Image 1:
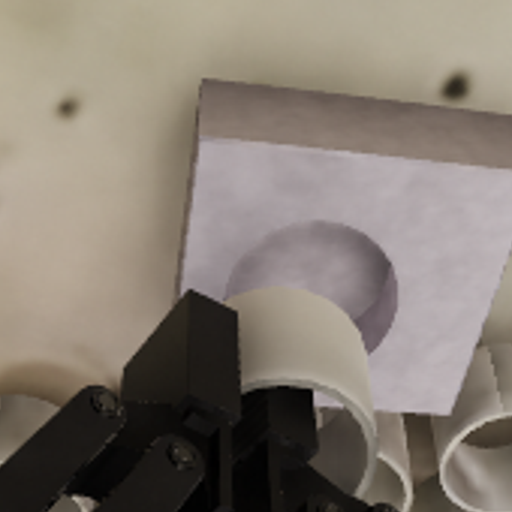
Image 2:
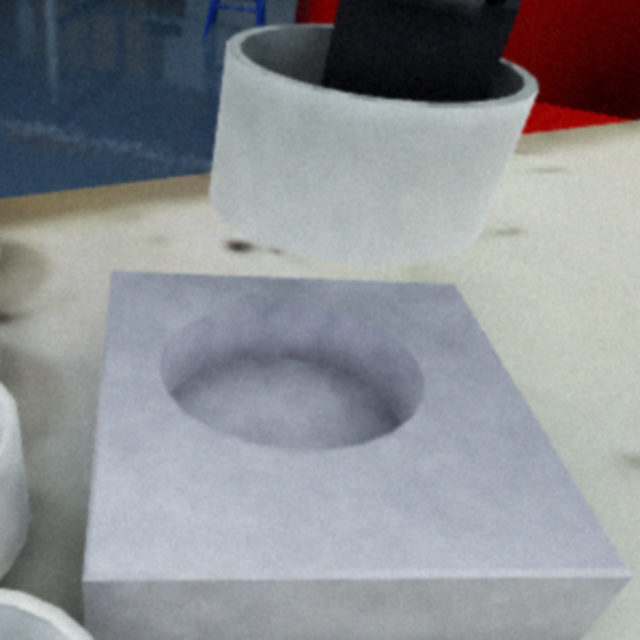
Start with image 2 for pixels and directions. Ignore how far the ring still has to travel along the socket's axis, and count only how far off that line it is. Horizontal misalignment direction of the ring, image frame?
right
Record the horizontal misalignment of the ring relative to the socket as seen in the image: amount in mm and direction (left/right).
2.0 mm right
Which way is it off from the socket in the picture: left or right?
Right
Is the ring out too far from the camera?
Yes
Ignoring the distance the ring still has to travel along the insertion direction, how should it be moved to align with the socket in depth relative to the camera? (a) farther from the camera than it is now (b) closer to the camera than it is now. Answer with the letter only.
b
